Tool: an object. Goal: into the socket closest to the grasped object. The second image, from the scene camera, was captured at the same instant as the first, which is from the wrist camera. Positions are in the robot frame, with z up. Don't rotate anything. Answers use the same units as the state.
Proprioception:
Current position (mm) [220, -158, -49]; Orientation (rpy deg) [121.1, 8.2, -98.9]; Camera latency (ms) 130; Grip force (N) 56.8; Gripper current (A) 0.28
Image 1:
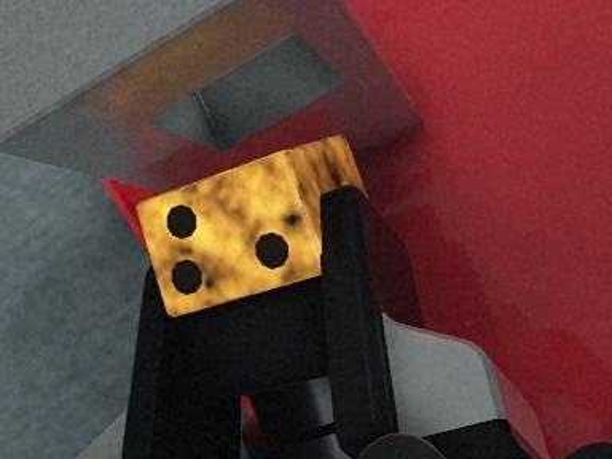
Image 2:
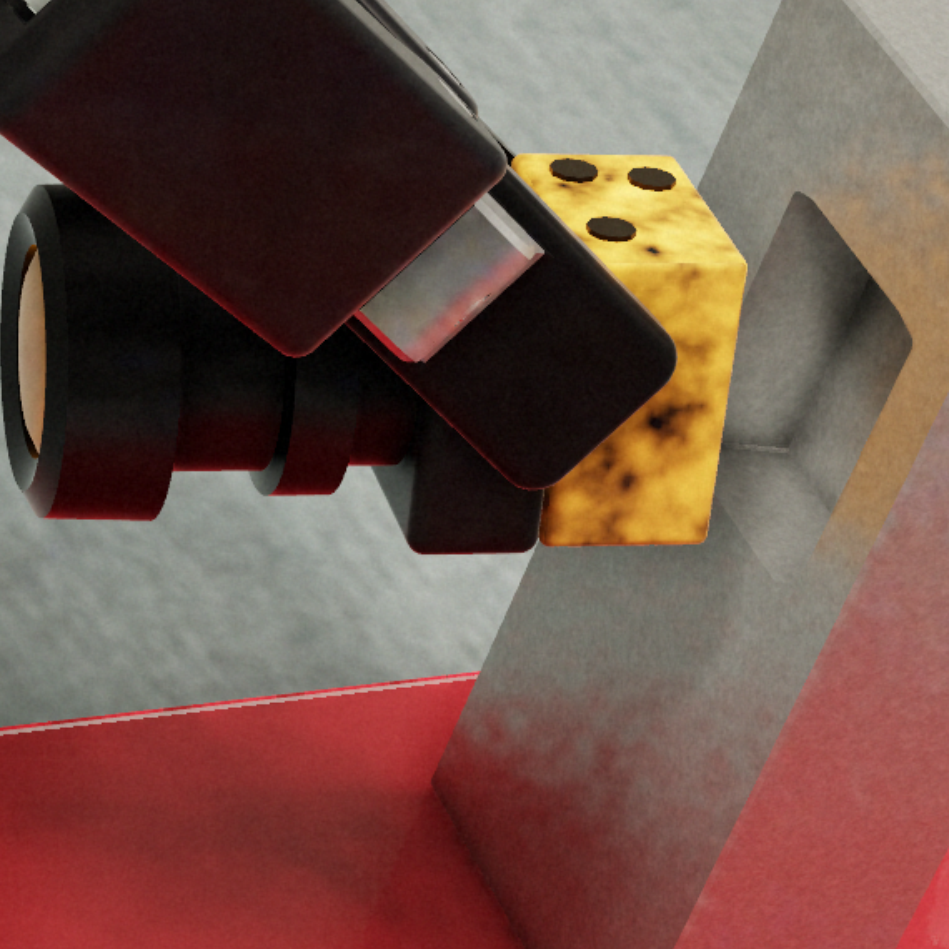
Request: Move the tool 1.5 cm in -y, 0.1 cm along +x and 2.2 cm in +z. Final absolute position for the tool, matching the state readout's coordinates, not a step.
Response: [221, -173, -27]

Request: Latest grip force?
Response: 56.8 N
